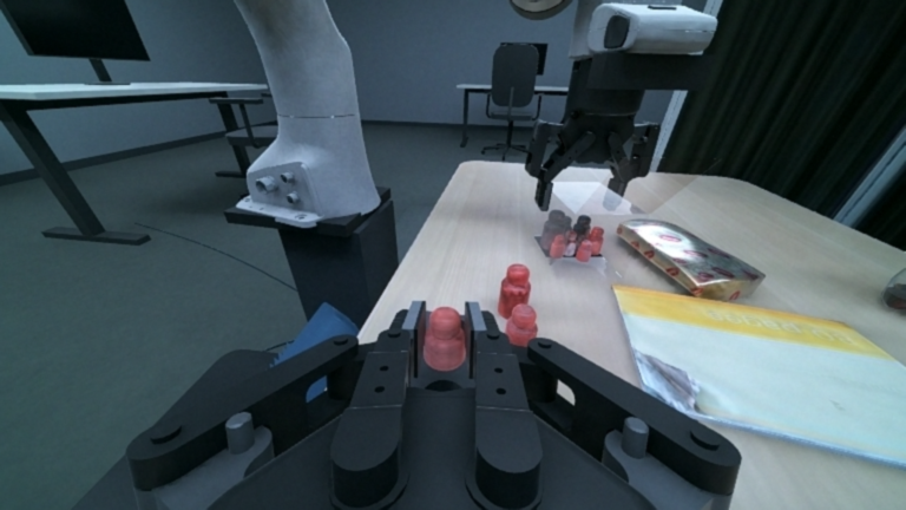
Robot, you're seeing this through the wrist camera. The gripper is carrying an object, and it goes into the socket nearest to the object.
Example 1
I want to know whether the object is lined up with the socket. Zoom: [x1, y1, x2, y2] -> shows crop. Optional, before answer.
[320, 270, 490, 440]
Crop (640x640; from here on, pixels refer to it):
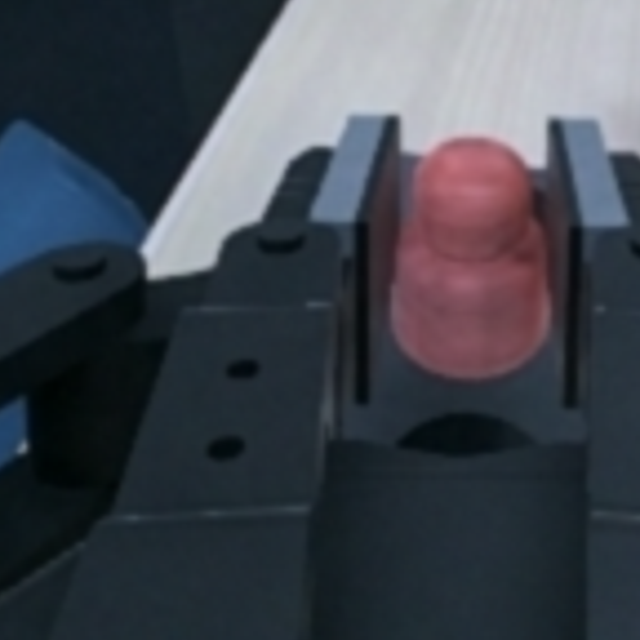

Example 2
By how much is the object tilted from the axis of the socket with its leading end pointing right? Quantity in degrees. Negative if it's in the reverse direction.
0

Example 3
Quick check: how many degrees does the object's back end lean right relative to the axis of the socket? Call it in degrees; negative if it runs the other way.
0

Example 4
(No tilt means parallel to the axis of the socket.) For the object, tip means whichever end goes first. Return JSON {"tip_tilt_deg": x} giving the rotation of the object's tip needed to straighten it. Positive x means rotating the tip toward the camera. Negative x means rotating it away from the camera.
{"tip_tilt_deg": -5}

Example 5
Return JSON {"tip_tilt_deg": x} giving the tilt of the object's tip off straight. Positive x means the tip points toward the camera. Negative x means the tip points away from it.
{"tip_tilt_deg": 5}

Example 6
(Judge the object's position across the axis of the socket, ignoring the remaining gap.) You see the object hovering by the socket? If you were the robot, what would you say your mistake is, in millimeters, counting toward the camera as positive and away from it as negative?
-11 mm
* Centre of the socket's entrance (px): (466, 495)
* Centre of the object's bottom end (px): (470, 319)
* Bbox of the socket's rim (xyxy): [371, 412, 559, 592]
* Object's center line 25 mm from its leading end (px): (472, 184)
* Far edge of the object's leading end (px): (470, 263)
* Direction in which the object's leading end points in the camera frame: [-0.02, 0.89, 0.45]
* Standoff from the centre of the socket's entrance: 27 mm
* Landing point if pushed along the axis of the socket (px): (469, 432)
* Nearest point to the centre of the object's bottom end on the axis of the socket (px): (467, 381)
